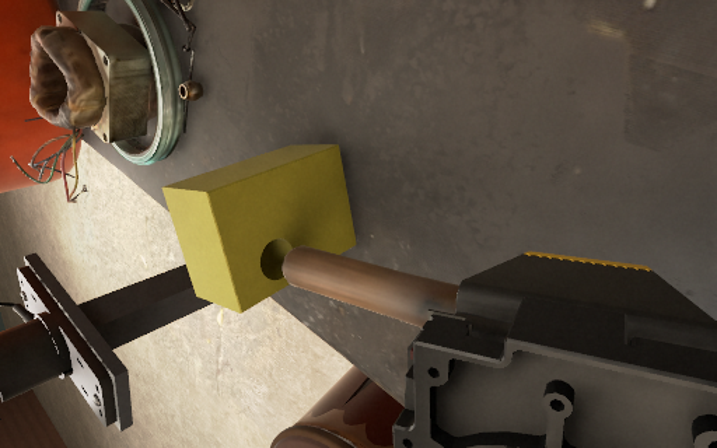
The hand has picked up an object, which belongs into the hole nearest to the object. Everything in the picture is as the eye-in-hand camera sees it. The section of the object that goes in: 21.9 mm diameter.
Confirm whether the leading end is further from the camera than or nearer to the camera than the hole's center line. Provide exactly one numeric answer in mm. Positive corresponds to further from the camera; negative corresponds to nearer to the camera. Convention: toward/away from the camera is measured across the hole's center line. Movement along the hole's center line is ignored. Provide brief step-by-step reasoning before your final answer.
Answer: Leading end at [293, 263], hole at [277, 259]
Gap along the axis ≈ 7.1 mm
Pushed straight in, it lands at [284, 261]
Its miss has a component of 7.7 px further from the camera
Scale that way ≈ 1.41 px/mm
Offset = 7.7 / 1.41 = 5.5 mm
So: +5.5

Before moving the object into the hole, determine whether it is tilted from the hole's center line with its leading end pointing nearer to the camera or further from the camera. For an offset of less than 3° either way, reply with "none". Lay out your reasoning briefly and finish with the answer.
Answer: If it were straight, the object would be seen about 42° from end-on
It's seen about 47° from end-on
Its back end leans 47 - 42 = 5° further from the camera, so its leading end points nearer to the camera
So: nearer

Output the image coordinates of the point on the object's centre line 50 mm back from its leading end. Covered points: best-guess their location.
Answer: [367, 285]

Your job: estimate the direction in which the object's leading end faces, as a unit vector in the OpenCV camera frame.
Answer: [-0.79, -0.16, 0.60]

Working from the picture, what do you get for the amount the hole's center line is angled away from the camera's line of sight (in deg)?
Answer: 40°

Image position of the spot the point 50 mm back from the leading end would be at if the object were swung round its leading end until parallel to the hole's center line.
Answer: [363, 281]

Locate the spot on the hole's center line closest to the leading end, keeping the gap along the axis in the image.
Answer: [286, 261]
